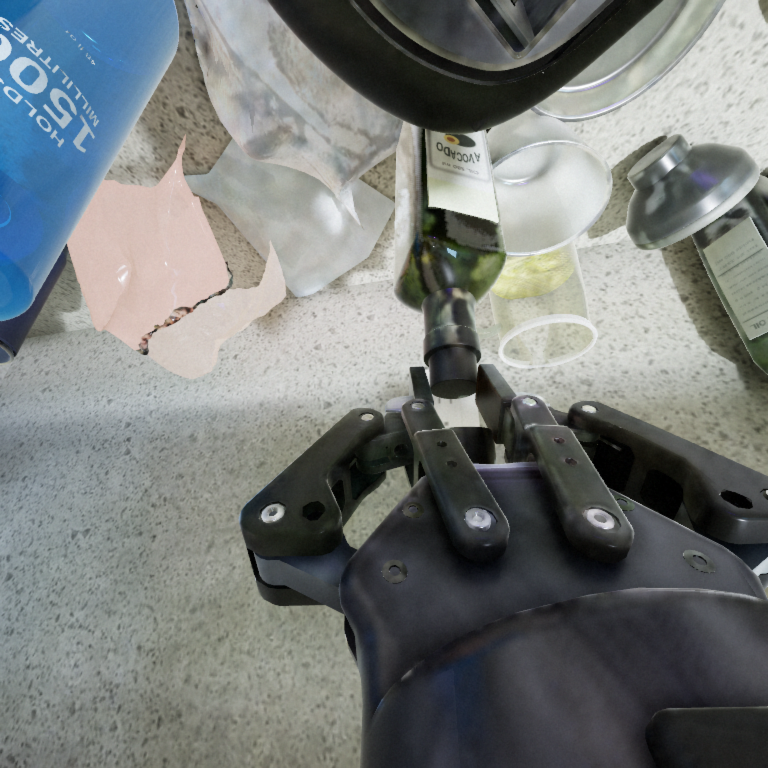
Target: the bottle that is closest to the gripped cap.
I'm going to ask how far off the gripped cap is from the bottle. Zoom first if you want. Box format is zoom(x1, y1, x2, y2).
zoom(350, 310, 520, 480)
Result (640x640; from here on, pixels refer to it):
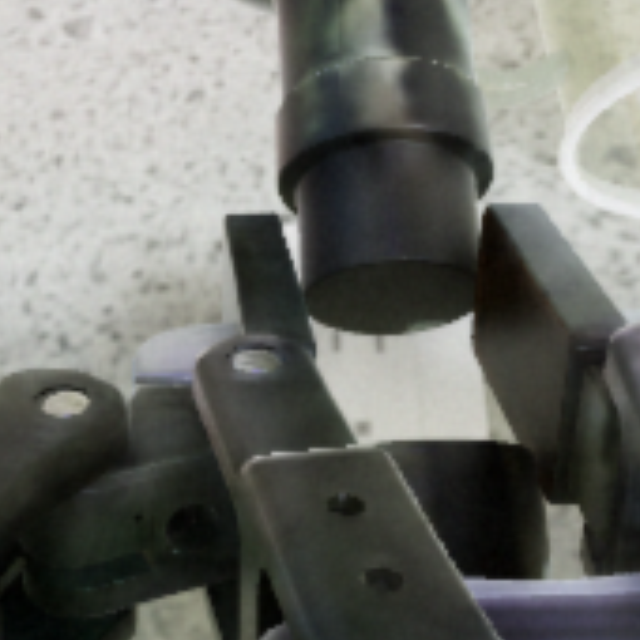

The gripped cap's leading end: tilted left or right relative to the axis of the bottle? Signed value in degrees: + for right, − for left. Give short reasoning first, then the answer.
Leading end at (406, 459)
10 mm back along its center line: (413, 545)
If it were straight, that would be at (412, 543)
The difference has a component of 1.3 px right
At about 8.85 px/mm, that's 1.3 / 8.85 = 0.1 mm
Its tail end leans asin(0.1 / 10) = 1° that way, so its leading end points left
Answer: -1

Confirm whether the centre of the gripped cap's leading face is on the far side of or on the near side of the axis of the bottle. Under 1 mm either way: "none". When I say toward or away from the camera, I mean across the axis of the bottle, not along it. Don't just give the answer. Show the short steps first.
Leading end at (406, 459), bottle at (392, 301)
Gap along the axis ≈ 26.1 mm
Pushed straight on, it lands at (392, 261)
Its miss has a component of 39.3 px to the near side
Scale that way ≈ 3.27 px/mm
Offset = 39.3 / 3.27 = 12.0 mm
Answer: near side

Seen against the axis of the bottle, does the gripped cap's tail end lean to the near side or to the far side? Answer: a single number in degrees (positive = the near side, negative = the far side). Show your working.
If it were straight, the gripped cap would be seen about 72° from end-on
It's seen about 81° from end-on
Its tail end leans 81 - 72 = 9° to the far side, so its leading end points to the near side
Answer: -9
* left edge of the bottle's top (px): (299, 307)
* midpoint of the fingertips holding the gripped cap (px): (375, 273)
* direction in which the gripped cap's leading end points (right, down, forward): [-0.02, -0.96, 0.29]
